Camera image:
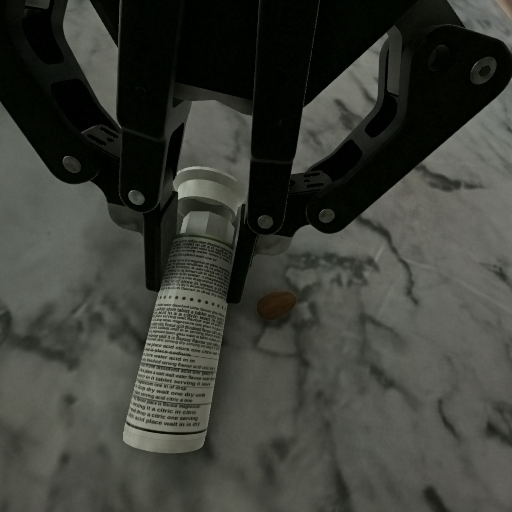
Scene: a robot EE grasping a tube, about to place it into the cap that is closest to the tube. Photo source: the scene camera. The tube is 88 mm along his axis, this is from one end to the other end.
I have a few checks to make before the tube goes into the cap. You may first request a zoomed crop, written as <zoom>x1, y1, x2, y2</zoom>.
<zoom>80, 190, 340, 450</zoom>
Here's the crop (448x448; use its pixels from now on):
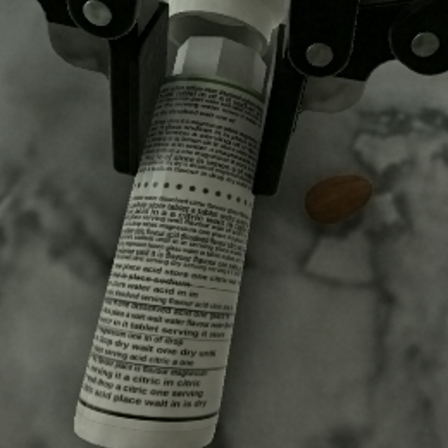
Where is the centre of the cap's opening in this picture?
[216, 39]
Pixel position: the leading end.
[223, 57]
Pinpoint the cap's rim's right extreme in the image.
[261, 49]
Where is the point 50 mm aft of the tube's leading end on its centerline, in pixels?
[183, 246]
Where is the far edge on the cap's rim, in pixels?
[213, 57]
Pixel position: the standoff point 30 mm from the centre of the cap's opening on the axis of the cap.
[194, 144]
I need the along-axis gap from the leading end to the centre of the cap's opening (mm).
4.9 mm
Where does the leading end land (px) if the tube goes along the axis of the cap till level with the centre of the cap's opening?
[226, 41]
